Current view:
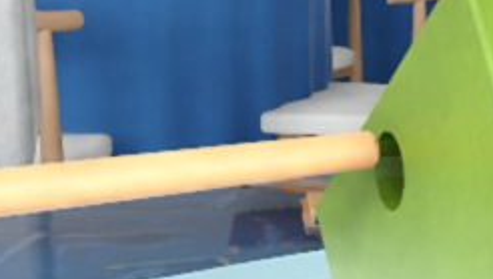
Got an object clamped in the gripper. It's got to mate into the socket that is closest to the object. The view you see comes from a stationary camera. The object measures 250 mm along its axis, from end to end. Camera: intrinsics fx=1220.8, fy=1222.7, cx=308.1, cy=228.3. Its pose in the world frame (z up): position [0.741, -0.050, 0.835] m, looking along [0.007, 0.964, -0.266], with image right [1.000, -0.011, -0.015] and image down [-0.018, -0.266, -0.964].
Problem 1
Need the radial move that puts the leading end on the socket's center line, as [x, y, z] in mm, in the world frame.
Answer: [0.2, -0.5, -3.2]
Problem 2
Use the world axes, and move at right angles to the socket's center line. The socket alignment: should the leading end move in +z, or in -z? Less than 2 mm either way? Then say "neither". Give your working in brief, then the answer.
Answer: Move down in the image ≈ 3.2 mm, along [0.07, -0.22, -0.97]
Move away from the camera ≈ 0.2 mm, along [-0.29, 0.93, -0.23]
z: 3.2 × -0.97 + 0.2 × -0.23 = -3.2 mm
Answer: -z
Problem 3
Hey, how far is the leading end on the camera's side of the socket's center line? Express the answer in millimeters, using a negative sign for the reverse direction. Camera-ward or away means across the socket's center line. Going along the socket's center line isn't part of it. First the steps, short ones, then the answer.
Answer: Leading end at (374, 148), socket at (389, 171)
Gap along the axis ≈ 1.9 mm
Pushed straight in, it lands at (387, 147)
Its miss has a component of 0.5 px toward the camera
Scale that way ≈ 2.59 px/mm
Offset = 0.5 / 2.59 = 0.2 mm
Answer: 0.2
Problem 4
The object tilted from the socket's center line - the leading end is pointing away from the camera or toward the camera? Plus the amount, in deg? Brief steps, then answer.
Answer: If it were straight, the object would be seen about 70° from end-on
It's seen about 70° from end-on
Its tail end leans 70 - 70 = 0°
Answer: 0 degrees
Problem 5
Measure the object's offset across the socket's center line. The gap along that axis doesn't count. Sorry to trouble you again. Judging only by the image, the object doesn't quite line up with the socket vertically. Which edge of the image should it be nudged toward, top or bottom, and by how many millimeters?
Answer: Bottom, 3.2 mm
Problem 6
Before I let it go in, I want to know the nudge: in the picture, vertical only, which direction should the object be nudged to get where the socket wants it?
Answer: Down
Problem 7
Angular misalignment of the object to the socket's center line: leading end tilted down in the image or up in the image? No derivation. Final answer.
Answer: Up
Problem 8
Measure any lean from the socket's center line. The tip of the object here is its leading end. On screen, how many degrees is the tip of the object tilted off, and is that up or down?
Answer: 2°, up
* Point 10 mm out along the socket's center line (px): (320, 177)
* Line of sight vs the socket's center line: 69 degrees
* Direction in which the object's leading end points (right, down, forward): [0.95, -0.13, 0.29]
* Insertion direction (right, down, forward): [0.95, -0.10, 0.29]
